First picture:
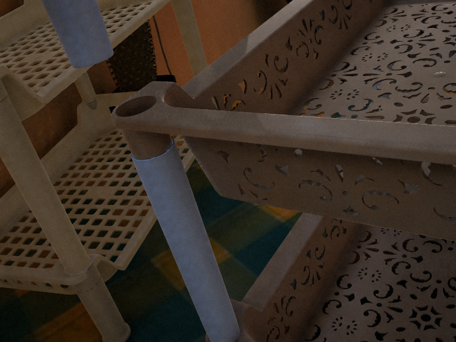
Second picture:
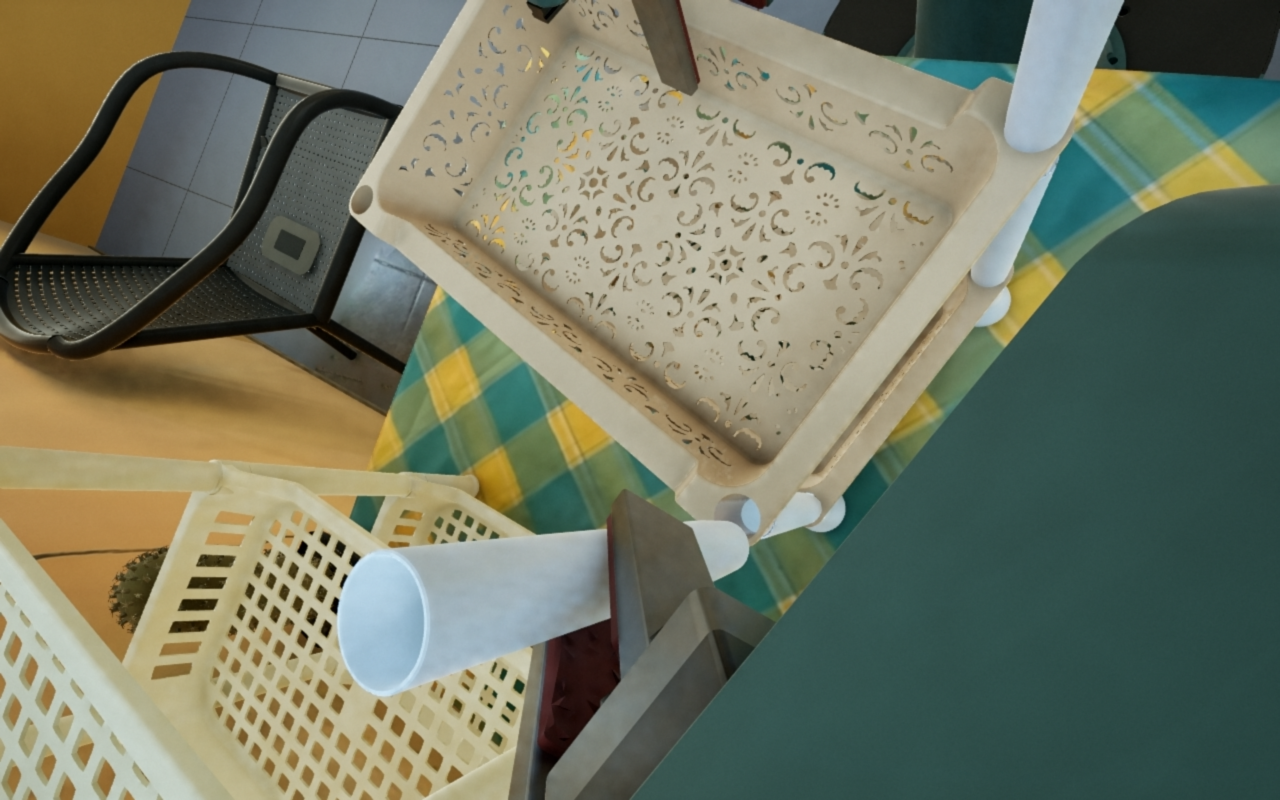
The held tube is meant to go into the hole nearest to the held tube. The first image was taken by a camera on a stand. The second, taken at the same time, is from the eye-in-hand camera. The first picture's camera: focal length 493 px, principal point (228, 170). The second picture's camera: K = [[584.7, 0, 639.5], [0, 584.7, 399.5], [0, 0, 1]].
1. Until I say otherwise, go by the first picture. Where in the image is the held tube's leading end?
(93, 60)
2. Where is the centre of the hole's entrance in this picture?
(136, 106)
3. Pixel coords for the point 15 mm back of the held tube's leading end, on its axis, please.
(76, 17)
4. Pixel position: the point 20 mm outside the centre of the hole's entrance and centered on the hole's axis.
(117, 56)
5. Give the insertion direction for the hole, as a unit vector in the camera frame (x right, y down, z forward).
[0.24, 0.82, 0.53]
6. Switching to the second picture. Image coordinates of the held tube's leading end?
(725, 546)
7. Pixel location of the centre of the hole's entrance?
(736, 517)
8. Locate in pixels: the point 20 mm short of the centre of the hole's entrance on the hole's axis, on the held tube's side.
(719, 519)
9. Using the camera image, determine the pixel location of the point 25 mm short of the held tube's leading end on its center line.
(691, 553)
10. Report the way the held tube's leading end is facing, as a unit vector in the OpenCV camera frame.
[0.50, 0.13, 0.86]
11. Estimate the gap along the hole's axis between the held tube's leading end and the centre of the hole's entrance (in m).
0.0215
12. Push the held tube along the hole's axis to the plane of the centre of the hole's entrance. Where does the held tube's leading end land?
(743, 541)
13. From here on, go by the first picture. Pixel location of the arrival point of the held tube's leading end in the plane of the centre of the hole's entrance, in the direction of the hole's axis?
(115, 114)
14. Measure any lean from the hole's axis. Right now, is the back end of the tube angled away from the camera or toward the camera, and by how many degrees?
Away from the camera, 5 degrees
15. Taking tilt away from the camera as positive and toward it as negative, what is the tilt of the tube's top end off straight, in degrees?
+5°
